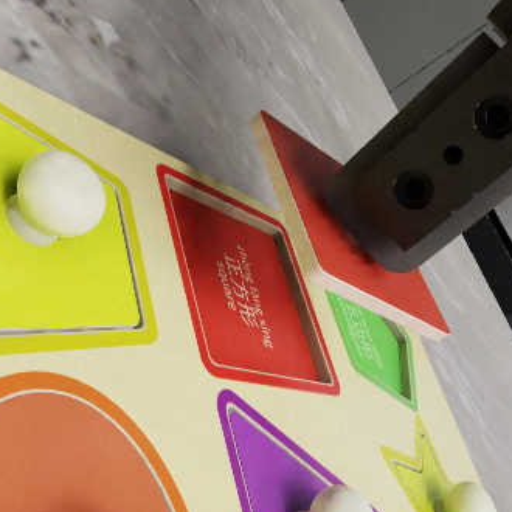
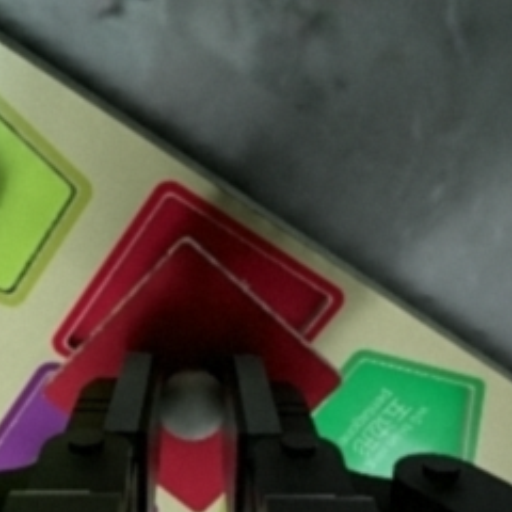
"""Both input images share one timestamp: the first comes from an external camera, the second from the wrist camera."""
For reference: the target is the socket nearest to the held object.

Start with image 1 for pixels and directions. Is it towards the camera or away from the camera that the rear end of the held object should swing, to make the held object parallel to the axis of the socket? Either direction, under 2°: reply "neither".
neither
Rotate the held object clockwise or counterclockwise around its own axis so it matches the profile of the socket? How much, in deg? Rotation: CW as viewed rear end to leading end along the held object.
counterclockwise, 8°
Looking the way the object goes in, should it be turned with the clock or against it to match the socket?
Against it
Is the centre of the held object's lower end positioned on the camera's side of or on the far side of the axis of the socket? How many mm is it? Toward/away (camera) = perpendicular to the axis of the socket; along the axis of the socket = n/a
camera's side, 0.6 mm
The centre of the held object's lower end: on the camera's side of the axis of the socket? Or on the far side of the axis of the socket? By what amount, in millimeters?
camera's side, 0.6 mm
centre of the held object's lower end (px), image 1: (343, 231)
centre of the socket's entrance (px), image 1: (252, 283)
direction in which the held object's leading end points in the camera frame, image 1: [-0.67, 0.57, 0.48]
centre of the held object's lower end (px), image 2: (192, 380)
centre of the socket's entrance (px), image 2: (196, 321)
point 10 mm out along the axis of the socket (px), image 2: (196, 343)
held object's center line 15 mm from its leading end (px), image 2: (192, 415)
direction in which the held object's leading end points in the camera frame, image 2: [-0.03, -0.36, 0.93]
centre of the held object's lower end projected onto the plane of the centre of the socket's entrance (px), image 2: (193, 322)
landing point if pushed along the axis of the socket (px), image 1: (252, 285)
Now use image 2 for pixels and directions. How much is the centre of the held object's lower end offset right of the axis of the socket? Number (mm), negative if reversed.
-0.6
